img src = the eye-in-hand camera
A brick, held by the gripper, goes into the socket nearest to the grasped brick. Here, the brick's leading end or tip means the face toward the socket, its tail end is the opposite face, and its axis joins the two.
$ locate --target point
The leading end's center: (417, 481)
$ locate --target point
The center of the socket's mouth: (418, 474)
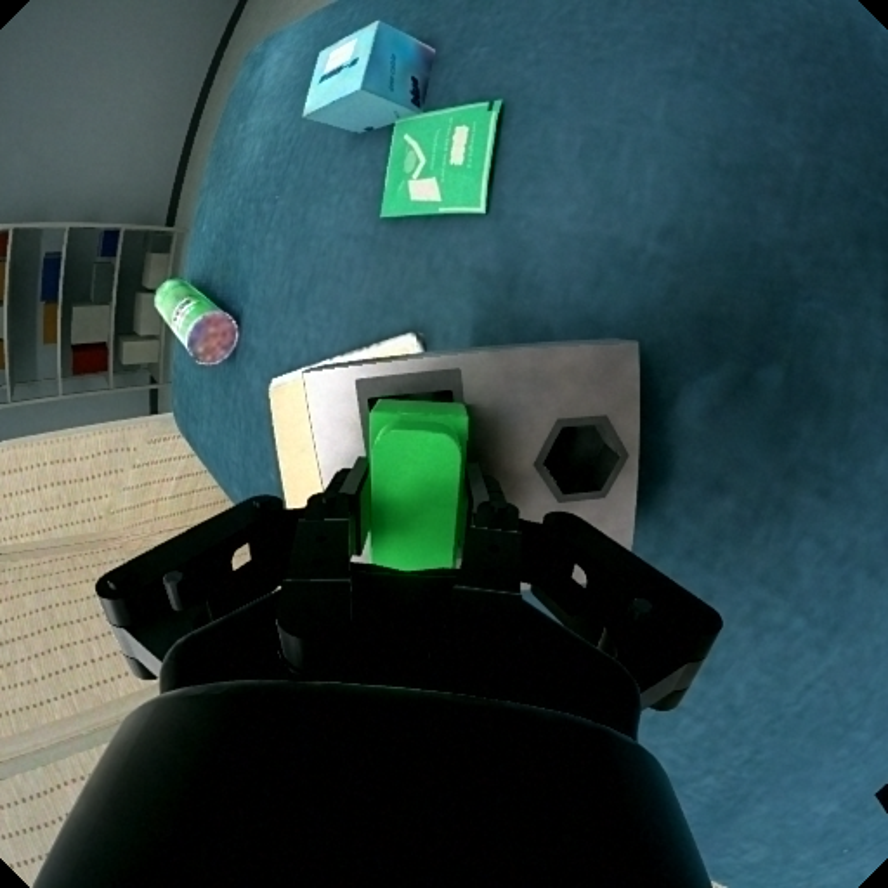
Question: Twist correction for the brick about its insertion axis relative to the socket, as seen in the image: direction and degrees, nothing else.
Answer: counterclockwise 9°
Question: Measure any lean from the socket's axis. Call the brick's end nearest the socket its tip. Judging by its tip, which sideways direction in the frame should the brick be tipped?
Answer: Right
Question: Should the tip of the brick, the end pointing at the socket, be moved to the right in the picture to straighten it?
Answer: Yes
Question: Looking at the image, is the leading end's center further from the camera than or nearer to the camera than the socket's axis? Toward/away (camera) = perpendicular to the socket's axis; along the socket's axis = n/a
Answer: further
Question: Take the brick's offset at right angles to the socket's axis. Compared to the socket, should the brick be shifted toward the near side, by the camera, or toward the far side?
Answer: Toward the near side, 1.8 mm.
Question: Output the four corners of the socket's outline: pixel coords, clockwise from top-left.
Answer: (367, 398), (452, 389), (466, 542), (390, 546)
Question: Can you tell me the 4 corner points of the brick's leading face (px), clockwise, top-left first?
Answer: (378, 398), (464, 403), (452, 552), (376, 548)
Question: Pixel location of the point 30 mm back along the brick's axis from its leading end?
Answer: (414, 514)
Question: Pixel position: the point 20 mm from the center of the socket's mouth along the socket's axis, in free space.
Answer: (413, 493)
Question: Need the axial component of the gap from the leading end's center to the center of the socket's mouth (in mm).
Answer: 3.2 mm
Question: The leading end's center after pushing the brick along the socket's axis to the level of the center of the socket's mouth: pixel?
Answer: (418, 478)
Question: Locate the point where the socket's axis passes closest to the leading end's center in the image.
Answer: (418, 476)
